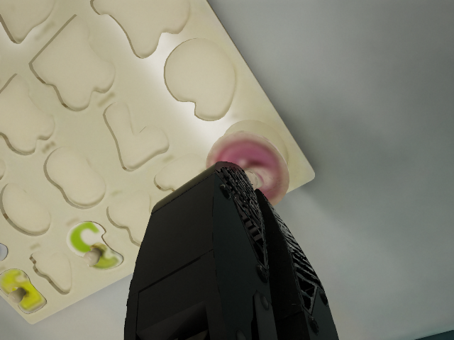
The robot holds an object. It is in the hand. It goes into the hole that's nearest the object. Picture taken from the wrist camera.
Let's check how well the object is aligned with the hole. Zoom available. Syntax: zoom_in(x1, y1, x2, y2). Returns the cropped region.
zoom_in(180, 90, 330, 240)
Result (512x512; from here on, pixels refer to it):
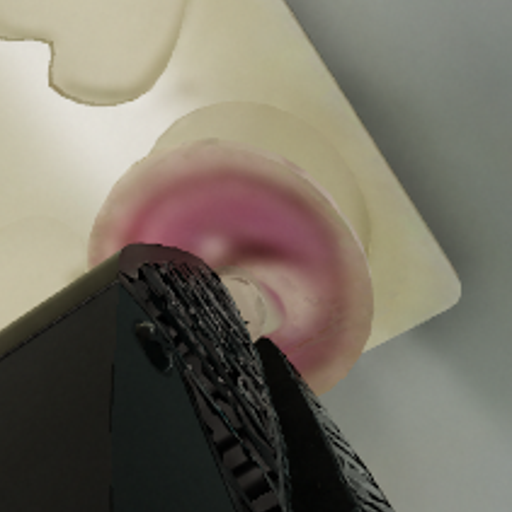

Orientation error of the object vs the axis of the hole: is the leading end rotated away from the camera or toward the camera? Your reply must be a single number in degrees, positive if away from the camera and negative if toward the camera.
-4

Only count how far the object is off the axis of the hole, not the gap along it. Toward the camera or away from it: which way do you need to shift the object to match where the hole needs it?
Away

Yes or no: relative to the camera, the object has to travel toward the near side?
No

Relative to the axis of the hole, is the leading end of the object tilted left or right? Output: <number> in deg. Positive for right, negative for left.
-2
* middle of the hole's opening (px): [252, 222]
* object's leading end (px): [234, 275]
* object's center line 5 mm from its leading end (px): [231, 291]
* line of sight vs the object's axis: 27°
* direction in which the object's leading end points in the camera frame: [0.15, -0.44, 0.89]
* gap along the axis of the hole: 35.2 mm
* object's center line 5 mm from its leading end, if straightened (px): [230, 288]
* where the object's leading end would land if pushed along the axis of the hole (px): [254, 203]
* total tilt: 5°
